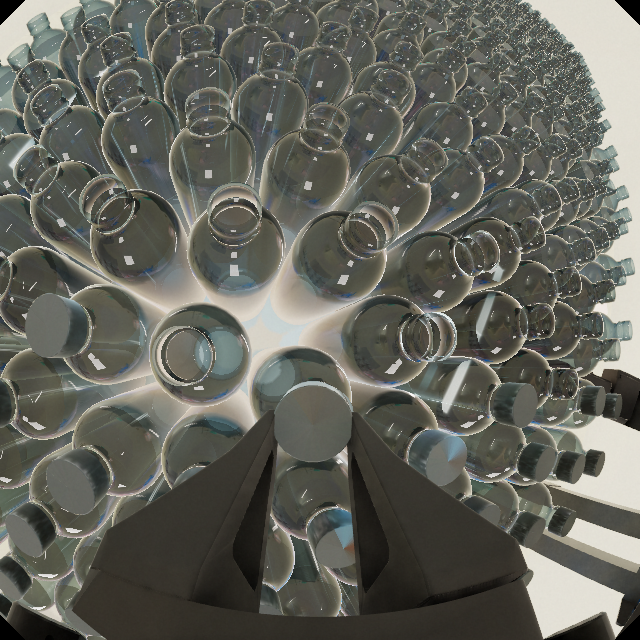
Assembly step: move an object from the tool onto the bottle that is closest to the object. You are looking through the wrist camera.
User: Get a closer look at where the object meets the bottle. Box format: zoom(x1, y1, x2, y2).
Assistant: zoom(230, 330, 400, 500)
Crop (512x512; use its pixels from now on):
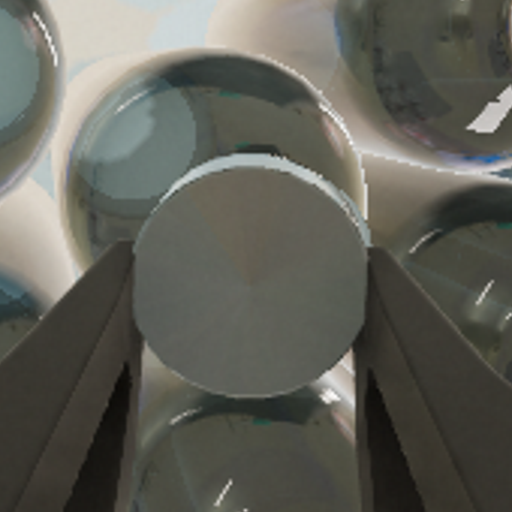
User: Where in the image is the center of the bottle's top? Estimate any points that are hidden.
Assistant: [291, 259]
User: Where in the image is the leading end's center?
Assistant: [250, 257]
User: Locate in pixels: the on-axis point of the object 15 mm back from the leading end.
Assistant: [249, 283]
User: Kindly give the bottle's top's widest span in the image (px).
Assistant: 172 px
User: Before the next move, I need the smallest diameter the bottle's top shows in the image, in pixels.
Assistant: 161 px
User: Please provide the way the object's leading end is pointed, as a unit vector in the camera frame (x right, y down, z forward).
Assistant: [-0.02, 0.12, 0.99]
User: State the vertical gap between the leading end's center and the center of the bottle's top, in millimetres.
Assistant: 6.3 mm
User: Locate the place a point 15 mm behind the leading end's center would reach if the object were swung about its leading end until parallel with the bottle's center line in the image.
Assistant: [280, 284]
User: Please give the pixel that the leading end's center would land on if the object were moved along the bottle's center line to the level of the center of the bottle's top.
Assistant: [240, 248]
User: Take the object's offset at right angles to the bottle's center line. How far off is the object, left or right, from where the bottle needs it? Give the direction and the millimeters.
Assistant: 7.3 mm left
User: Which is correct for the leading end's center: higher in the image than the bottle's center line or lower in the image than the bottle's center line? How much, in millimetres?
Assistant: higher, 2.0 mm
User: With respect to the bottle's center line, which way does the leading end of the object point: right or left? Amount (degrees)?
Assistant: right, 13°
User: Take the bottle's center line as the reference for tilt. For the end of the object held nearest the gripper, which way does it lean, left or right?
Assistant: left
